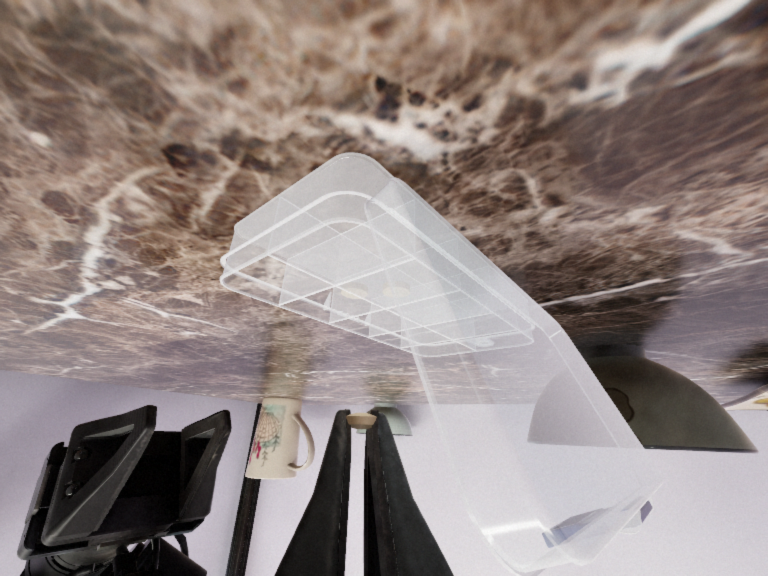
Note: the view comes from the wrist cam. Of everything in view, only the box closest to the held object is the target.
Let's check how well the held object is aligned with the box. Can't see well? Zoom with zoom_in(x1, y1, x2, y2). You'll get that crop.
zoom_in(270, 270, 490, 490)
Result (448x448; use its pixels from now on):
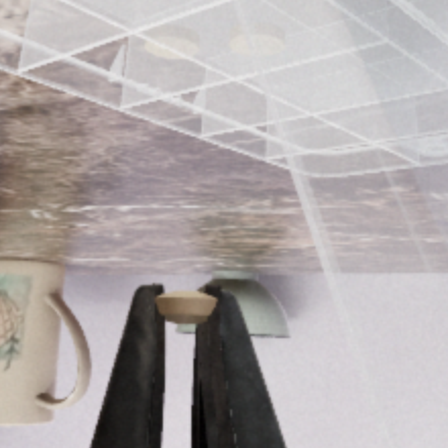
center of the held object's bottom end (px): (186, 290)
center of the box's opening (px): (215, 111)
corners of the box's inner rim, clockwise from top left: (123, 108), (234, 80), (309, 114), (201, 136)
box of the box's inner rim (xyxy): [123, 80, 309, 136]
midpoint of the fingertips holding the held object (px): (182, 305)
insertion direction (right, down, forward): [0.04, -0.91, 0.41]
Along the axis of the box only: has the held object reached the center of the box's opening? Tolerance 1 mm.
no
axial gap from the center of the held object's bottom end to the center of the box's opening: 35.1 mm
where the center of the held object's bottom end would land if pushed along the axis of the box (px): (197, 107)
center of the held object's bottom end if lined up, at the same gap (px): (206, 291)
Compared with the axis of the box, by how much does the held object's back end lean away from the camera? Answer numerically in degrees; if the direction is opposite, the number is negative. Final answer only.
0
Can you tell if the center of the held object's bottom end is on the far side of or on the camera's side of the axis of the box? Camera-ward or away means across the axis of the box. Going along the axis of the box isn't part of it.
camera's side
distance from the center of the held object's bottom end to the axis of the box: 4.5 mm
